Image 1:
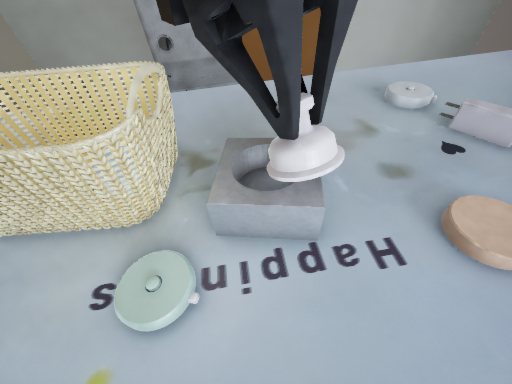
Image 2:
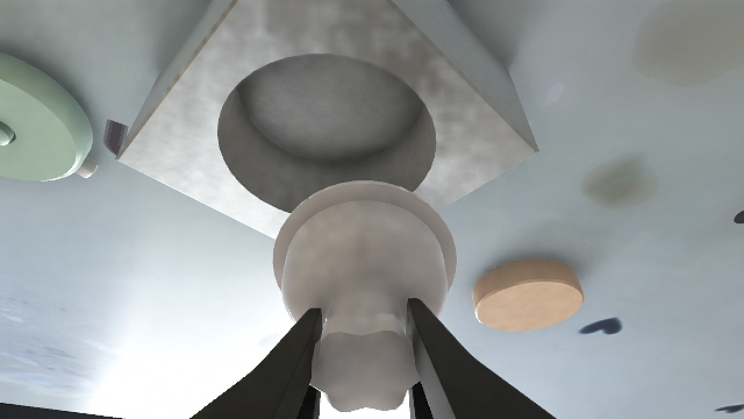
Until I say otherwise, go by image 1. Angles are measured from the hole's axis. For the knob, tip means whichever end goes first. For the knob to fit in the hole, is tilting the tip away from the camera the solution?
Yes
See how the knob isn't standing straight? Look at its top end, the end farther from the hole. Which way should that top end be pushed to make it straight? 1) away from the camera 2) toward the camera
2
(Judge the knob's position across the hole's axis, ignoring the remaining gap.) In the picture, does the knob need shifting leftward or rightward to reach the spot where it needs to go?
It needs shifting leftward.
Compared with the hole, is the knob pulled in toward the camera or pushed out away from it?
Pulled in
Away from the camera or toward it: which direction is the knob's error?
Toward the camera.
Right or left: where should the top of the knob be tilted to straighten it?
right
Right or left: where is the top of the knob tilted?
left
